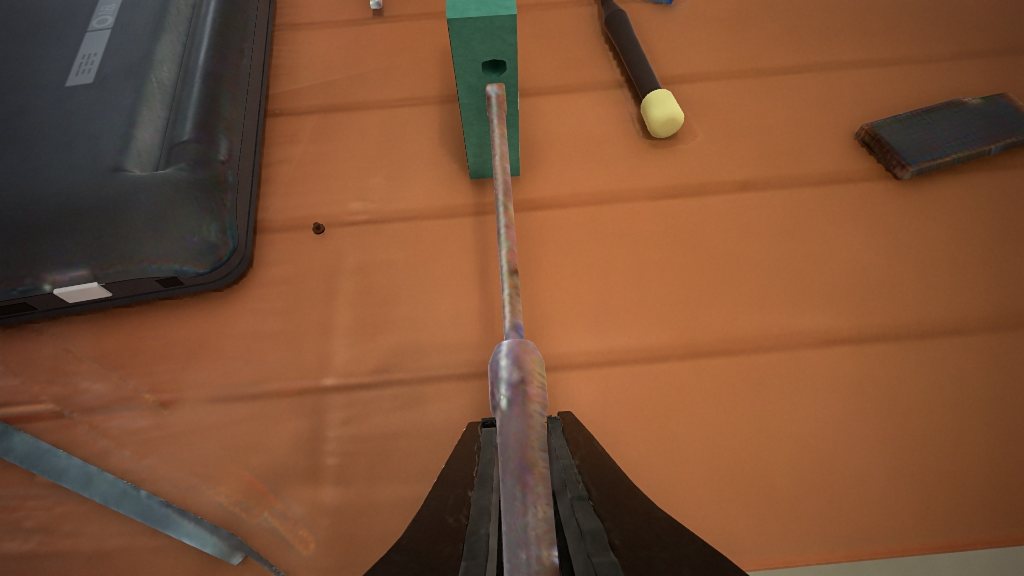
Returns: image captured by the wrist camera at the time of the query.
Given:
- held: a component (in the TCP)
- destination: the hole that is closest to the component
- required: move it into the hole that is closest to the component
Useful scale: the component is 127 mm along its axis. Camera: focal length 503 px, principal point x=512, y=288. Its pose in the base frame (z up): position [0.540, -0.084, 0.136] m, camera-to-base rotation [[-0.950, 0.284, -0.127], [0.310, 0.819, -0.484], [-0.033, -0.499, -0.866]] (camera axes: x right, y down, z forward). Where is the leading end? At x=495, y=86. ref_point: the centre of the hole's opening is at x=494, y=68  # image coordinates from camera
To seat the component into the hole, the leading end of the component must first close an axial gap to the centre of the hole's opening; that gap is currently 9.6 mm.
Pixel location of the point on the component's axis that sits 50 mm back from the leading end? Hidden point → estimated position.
x=507, y=248
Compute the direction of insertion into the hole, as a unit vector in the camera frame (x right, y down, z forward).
[-0.07, -0.86, 0.50]
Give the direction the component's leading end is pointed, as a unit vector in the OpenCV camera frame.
[-0.07, -0.90, 0.42]
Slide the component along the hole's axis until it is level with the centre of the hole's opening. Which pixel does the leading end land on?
x=493, y=63
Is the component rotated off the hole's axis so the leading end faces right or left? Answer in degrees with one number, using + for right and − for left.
0
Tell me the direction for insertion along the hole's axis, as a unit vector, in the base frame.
[-0.25, -0.97, 0.00]
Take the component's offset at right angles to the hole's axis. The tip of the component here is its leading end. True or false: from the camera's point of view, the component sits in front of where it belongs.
True
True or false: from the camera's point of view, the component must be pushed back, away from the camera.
True
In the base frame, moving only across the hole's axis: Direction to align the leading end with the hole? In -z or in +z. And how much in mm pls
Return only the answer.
-z, 2 mm
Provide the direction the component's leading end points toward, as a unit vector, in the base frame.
[-0.24, -0.97, 0.09]
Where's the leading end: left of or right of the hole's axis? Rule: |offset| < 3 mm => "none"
none
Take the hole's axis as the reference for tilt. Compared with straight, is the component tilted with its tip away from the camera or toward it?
It's tilted with its tip toward the camera.
